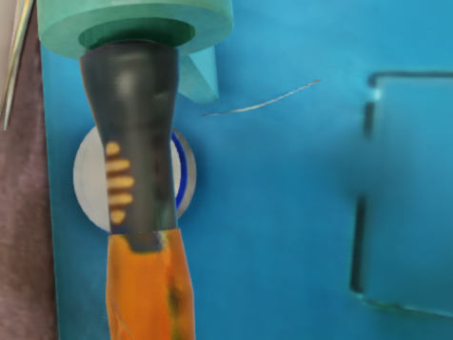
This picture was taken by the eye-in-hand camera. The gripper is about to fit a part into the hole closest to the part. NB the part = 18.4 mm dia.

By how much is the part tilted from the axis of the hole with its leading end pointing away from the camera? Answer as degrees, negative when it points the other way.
-2

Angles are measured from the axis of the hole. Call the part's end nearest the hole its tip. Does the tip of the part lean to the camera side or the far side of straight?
It leans to the camera side, by 2°.

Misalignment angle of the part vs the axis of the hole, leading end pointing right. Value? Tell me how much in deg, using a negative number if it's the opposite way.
-1

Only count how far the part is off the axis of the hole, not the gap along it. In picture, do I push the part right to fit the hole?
Yes

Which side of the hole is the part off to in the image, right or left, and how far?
Left, 1.7 mm

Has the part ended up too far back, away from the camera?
Yes

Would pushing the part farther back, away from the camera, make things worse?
Yes

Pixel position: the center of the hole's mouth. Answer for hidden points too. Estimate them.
(137, 37)

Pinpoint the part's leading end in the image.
(128, 46)

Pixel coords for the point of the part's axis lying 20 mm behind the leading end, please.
(137, 156)

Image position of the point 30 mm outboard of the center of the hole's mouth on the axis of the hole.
(150, 206)

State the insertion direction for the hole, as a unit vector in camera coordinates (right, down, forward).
[-0.08, -0.99, 0.12]

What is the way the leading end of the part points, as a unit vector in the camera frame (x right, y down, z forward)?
[-0.09, -0.99, 0.09]

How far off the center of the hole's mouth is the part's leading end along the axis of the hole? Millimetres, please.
0.7 mm

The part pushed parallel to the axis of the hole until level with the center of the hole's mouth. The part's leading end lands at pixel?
(128, 43)

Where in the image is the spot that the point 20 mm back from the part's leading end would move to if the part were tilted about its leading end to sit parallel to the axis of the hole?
(136, 155)

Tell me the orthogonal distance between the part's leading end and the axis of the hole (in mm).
3.6
